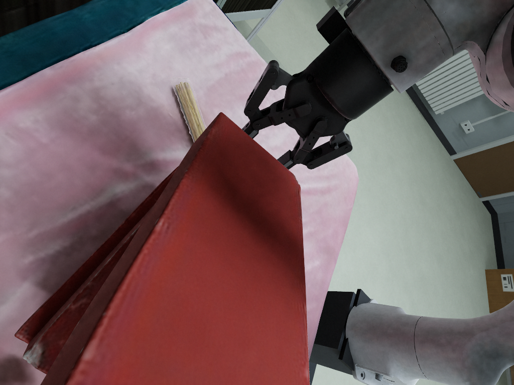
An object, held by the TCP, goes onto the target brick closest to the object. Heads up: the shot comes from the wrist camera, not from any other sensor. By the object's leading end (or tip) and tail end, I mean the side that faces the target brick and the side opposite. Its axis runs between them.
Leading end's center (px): (208, 257)
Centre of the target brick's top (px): (186, 260)
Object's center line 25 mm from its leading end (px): (226, 244)
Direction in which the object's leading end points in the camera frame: [-0.67, 0.54, 0.52]
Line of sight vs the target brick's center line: 21.5°

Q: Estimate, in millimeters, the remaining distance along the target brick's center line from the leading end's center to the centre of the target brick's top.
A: Hard to tell at this size: about 30 to 58 mm. A closer look would settle it.
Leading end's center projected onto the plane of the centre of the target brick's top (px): (185, 260)
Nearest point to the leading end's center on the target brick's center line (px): (209, 257)

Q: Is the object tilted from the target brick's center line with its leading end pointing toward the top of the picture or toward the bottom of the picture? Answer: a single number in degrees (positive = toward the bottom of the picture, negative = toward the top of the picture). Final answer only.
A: 17.6

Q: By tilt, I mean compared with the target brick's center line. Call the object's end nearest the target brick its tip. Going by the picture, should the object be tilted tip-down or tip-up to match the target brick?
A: tip-up

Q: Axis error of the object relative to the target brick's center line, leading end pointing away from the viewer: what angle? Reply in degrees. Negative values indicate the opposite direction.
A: -13.1

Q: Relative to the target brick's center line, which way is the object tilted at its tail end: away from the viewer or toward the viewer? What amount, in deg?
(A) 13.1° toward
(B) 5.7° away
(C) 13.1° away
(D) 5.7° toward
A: C

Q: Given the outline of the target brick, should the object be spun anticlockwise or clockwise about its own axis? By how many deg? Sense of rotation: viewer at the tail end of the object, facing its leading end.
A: 6.9° clockwise

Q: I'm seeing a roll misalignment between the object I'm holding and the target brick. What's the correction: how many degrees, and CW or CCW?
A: 6.9° CW
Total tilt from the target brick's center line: 21.8°
